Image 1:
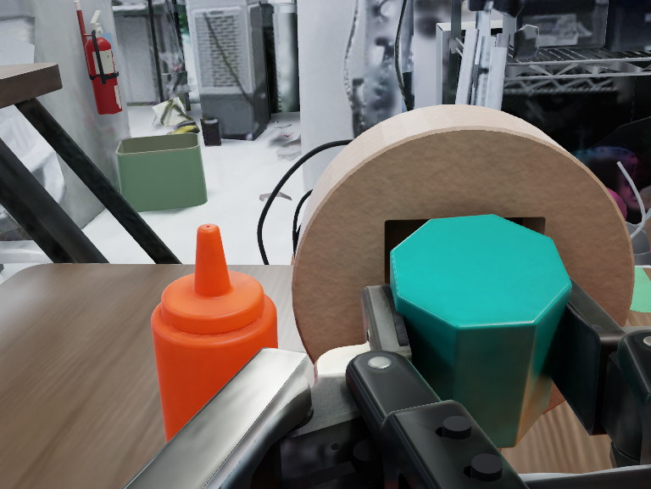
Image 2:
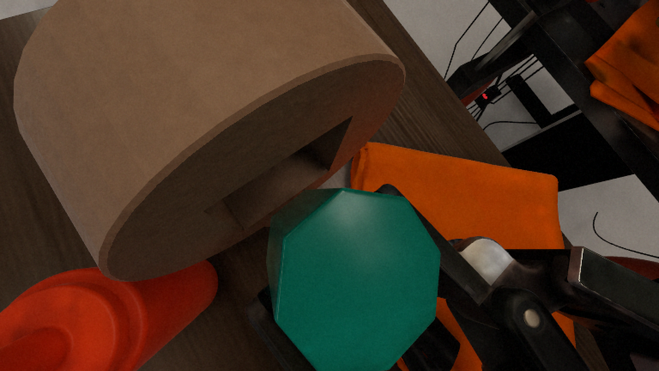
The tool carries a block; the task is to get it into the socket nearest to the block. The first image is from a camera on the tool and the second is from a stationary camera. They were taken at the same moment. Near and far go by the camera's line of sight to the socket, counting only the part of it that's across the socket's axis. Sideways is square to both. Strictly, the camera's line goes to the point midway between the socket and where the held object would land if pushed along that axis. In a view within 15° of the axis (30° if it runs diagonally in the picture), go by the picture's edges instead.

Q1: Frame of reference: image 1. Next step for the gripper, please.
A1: Swing the block's rear end 17° closer to the camera, pivoting on its leading end. Shift the block 9 mm farther from the camera. Then guide it straight in.

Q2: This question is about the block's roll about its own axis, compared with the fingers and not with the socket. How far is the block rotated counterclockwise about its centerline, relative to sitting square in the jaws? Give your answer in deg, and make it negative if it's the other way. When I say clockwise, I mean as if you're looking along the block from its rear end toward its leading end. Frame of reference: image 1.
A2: 0

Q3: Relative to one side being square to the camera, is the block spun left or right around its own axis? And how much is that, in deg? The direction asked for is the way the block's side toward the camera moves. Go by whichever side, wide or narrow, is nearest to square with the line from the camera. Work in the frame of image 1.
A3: right, 16°
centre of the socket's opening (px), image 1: (461, 295)
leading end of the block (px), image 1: (457, 279)
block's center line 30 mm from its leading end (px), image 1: (484, 366)
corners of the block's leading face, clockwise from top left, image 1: (423, 218), (499, 212), (486, 332), (419, 337)
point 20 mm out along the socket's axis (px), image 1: (474, 330)
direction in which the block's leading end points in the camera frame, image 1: [-0.05, -0.60, 0.80]
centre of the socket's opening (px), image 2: (287, 184)
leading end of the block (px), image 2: (297, 205)
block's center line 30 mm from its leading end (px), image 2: (359, 283)
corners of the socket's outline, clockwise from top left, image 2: (202, 211), (353, 114), (328, 171), (244, 230)
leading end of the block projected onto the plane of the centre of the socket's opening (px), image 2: (279, 181)
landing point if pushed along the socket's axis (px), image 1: (452, 265)

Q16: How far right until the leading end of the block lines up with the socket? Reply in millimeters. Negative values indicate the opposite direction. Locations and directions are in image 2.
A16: 2

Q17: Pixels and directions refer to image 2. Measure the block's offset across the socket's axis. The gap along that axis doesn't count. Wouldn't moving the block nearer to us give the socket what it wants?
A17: No

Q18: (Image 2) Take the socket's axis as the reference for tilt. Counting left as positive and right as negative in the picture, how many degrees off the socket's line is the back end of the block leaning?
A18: -2°

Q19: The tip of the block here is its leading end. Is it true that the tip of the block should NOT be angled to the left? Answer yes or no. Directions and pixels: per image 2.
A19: yes
